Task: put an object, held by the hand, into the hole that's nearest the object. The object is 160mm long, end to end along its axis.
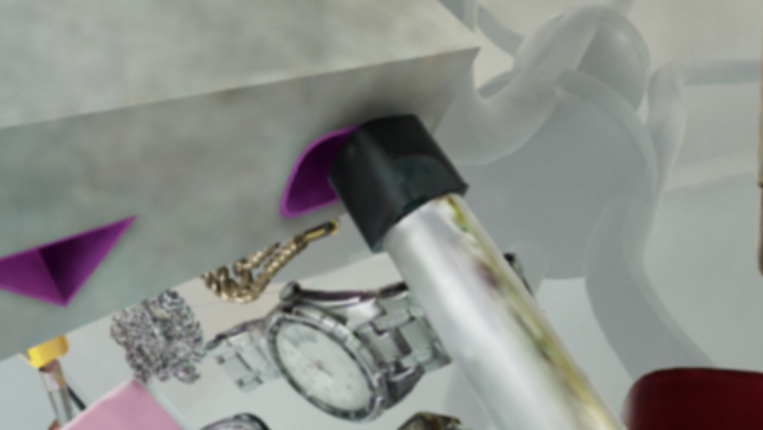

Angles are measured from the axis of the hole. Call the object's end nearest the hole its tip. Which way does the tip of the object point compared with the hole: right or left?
Right
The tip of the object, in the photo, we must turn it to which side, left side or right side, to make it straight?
left
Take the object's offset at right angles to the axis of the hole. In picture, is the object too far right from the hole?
Yes
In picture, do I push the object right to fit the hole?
No
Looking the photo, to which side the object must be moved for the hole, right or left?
Left
